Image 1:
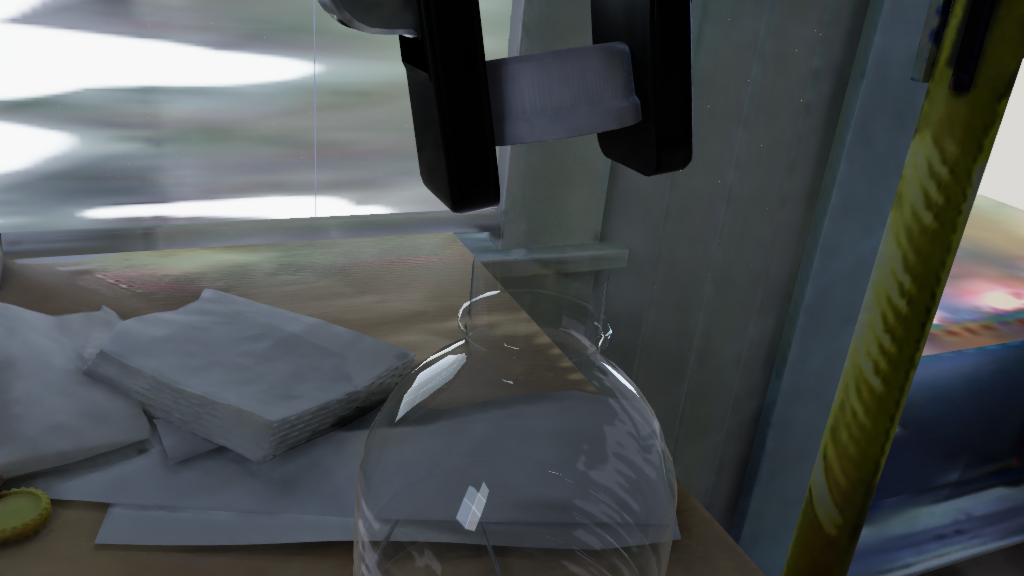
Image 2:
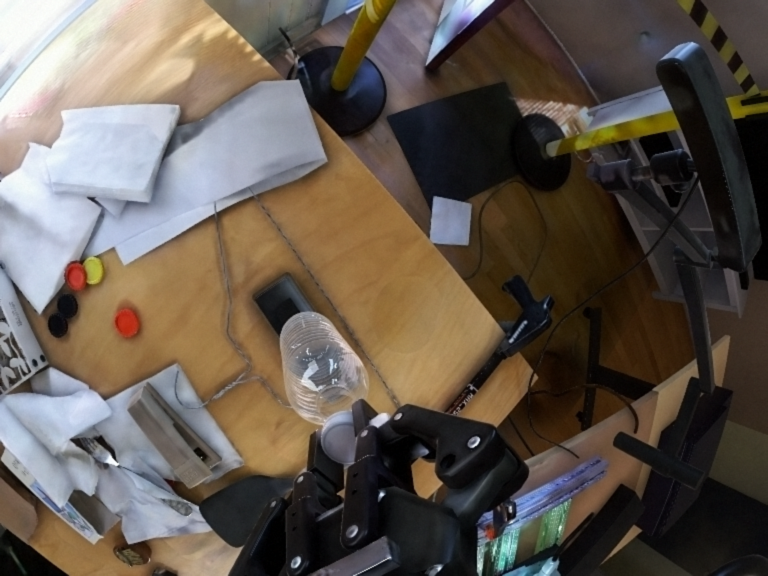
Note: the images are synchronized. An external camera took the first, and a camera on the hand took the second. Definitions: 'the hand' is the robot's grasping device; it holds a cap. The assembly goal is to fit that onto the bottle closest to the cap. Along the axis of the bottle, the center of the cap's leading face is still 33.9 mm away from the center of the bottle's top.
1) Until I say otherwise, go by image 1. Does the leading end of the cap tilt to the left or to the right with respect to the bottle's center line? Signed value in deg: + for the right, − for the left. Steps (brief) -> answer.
Leading end at [552, 132]
10 mm back along its center line: [543, 67]
If it were straight, that would be at [559, 67]
The difference has a component of 15.6 px to the left
At about 6.48 px/mm, that's 15.6 / 6.48 = 2.4 mm
Its rear end leans asin(2.4 / 10) = 14° that way, so its leading end points to the right
So: 14

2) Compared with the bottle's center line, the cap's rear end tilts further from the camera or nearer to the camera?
Further

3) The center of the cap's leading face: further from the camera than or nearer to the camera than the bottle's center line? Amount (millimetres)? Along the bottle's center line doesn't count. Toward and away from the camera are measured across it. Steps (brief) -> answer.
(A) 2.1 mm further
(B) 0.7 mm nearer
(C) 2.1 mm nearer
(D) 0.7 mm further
Image 1: leading end at [552, 132], bottle at [535, 317]
Image 2: leading end at [347, 433], bottle at [336, 405]
Let g be the gap along the axis, d the offset away from image 1's camera, and s the offset to the right in image 1
s ≈ -0.8 mm
In image 1 it looks 29.5 mm out along the axis: 0.9 g + 0.44 d = 29.5
In image 2 it looks 17.1 mm out along the axis: 0.45 g - 0.89 d + 0.04 s = 17.1
Solving: g = 33.8 mm, d = -2.1 mm
So: C
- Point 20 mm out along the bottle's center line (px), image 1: [547, 211]
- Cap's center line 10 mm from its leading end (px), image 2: [346, 441]
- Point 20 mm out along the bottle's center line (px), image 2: [342, 419]
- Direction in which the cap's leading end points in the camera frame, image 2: [-0.04, -0.05, 1.00]
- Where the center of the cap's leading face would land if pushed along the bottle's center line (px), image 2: [336, 408]
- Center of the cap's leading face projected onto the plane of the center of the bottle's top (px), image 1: [530, 322]

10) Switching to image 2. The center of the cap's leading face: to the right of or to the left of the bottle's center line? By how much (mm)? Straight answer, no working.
Left, 0.9 mm

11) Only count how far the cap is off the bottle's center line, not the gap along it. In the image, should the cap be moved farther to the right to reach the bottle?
Yes
